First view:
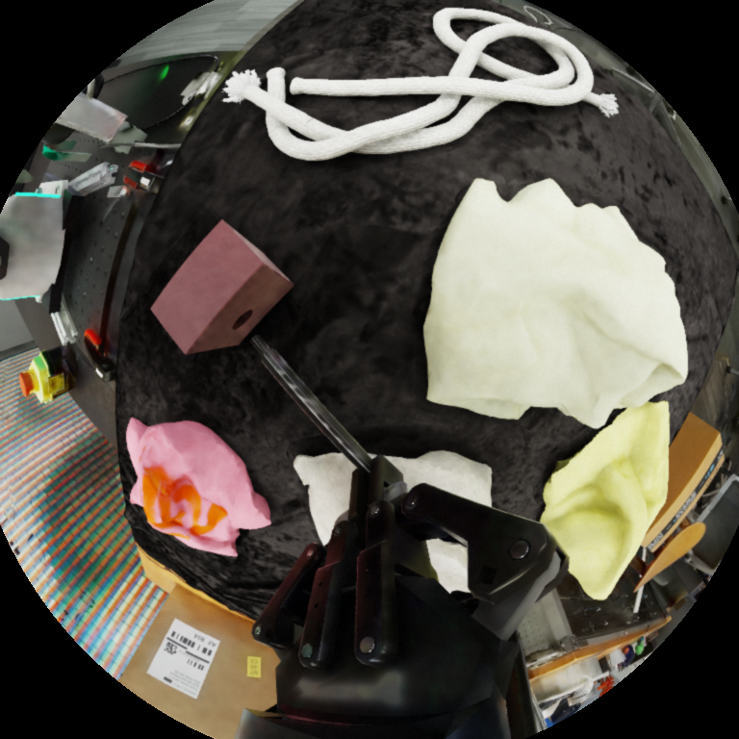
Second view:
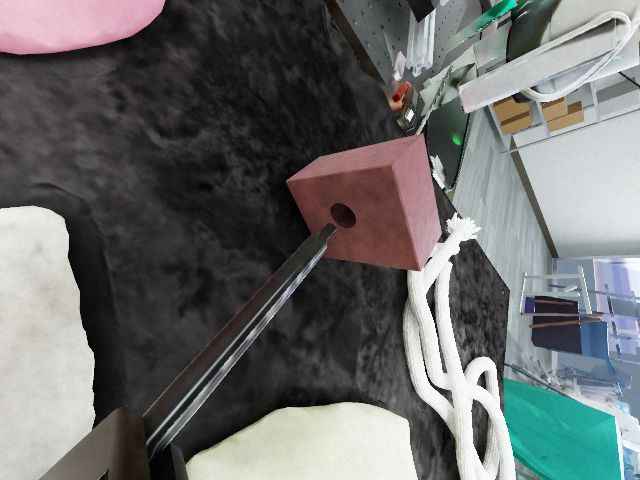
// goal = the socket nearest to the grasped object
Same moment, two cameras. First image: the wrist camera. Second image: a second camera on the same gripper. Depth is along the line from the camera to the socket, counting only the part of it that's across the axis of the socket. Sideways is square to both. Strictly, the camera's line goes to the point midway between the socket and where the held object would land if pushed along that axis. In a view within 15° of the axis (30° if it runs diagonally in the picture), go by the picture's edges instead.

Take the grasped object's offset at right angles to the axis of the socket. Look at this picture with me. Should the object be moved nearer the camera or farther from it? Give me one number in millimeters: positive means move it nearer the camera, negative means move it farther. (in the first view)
-1.7 mm
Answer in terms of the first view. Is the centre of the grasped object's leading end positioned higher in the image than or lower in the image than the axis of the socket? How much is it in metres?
lower, 0.0020 m
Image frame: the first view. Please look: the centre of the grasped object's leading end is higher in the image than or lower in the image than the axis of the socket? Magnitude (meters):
lower, 0.0020 m
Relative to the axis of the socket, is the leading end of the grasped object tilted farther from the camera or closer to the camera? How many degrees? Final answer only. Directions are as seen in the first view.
farther, 6 degrees
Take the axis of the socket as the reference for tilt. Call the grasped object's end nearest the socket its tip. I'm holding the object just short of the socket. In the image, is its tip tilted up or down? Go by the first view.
Up
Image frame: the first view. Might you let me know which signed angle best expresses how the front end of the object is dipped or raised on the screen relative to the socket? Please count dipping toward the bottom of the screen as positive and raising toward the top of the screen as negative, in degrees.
-4°
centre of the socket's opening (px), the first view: (242, 319)
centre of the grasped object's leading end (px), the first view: (254, 338)
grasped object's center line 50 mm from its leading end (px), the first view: (313, 407)
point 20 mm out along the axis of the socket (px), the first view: (265, 344)
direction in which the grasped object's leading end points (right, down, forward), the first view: [-0.66, -0.75, -0.03]
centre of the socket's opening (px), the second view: (342, 216)
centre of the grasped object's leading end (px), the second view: (331, 228)
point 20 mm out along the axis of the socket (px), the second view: (320, 238)
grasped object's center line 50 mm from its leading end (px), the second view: (264, 304)
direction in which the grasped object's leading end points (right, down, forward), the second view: [0.50, -0.57, 0.65]
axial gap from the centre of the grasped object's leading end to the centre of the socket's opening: 0.0131 m
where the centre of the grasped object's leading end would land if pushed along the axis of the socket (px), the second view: (345, 213)
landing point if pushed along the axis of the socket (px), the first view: (239, 321)
